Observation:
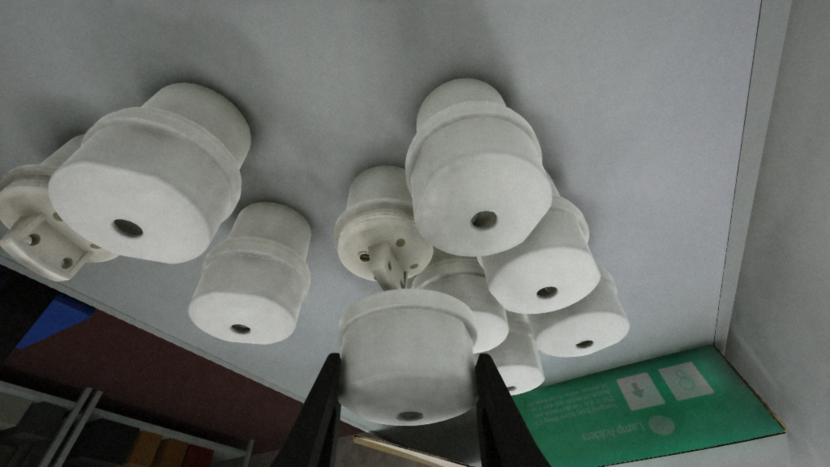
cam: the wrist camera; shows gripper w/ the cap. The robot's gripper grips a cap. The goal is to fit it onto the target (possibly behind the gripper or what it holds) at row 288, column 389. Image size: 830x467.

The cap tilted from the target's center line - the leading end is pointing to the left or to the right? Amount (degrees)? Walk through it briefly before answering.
Leading end at (407, 327)
30 mm back along its center line: (409, 412)
If it were straight, that would be at (409, 412)
The difference has a component of 0.5 px to the right
At about 3.15 px/mm, that's 0.5 / 3.15 = 0.2 mm
Its rear end leans asin(0.2 / 30) = 0° that way
=> 0°

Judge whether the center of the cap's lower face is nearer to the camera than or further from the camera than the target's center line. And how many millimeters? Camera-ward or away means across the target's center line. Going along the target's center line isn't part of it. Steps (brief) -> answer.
Leading end at (407, 327), target at (389, 288)
Gap along the axis ≈ 18.3 mm
Pushed straight on, it lands at (407, 287)
Its miss has a component of 1.6 px nearer to the camera
Scale that way ≈ 1.44 px/mm
Offset = 1.6 / 1.44 = 1.1 mm
=> 1.1 mm nearer
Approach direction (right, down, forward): [-0.03, -0.71, 0.70]
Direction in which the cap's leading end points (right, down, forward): [-0.03, -0.72, 0.69]
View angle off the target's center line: 54°
